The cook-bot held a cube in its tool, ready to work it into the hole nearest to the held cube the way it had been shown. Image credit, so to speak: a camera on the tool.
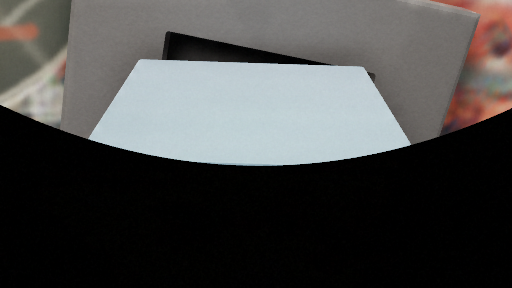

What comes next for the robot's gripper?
Tilt the cube's back end 4° toward the camera, pivoting on its leading end. Twist it 10° clockwise, as seen from its back end. Shift the cube 1 mm right and 1 mm toward the camera. Then push it straight in.
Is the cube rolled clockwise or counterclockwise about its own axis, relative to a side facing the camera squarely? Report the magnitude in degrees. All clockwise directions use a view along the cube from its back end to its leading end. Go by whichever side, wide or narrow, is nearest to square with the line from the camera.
Clockwise, 1°
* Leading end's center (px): (248, 164)
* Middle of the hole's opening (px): (250, 152)
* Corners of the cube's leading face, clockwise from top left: (138, 58), (364, 66), (341, 255), (148, 249)
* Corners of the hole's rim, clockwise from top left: (166, 30), (376, 73), (323, 256), (137, 223)
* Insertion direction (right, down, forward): [-0.01, -0.36, 0.93]
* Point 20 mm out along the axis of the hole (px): (250, 180)
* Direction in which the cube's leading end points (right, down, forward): [-0.01, -0.42, 0.91]
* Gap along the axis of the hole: 8 mm
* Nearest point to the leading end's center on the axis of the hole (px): (250, 162)
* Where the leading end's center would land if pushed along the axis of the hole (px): (248, 154)
